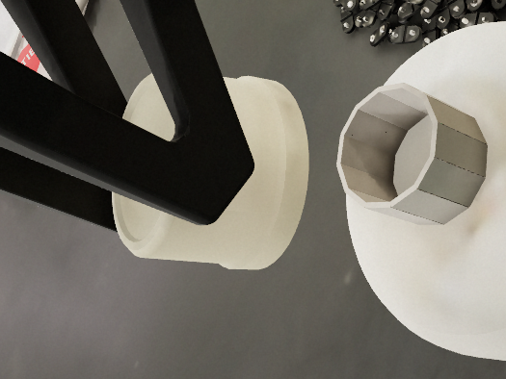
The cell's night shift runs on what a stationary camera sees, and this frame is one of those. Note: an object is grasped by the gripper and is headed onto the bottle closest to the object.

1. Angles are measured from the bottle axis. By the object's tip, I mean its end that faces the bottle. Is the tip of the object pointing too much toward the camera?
Yes
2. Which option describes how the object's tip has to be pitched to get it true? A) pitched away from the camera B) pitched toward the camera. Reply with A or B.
A
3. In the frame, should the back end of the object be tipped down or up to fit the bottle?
up
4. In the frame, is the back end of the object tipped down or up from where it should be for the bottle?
down
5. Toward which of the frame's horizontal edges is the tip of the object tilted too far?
Toward the top edge
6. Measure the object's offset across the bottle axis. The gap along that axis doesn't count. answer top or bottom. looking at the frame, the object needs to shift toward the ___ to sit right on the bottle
top
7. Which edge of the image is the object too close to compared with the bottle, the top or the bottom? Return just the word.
bottom
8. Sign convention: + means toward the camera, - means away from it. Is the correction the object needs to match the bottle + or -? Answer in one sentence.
The correction is -.
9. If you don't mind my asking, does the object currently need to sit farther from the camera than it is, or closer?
farther
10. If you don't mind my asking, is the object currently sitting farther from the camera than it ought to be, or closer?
closer
